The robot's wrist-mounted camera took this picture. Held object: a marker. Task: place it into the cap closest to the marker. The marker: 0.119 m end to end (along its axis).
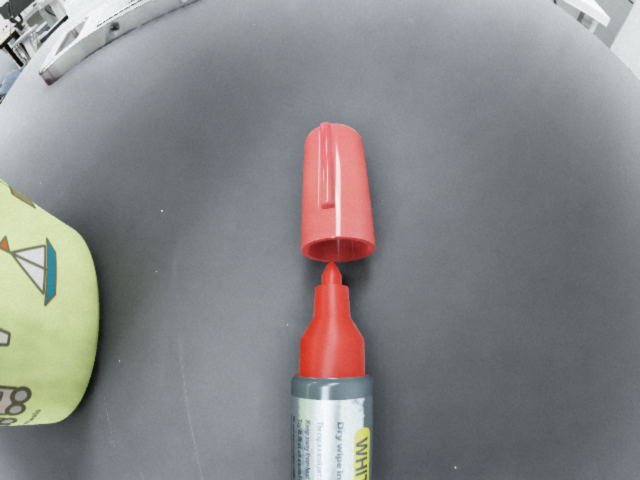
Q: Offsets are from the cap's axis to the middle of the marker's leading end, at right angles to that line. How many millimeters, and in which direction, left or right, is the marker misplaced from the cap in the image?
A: 1.7 mm, left
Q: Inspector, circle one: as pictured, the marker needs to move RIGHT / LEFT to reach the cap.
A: Right
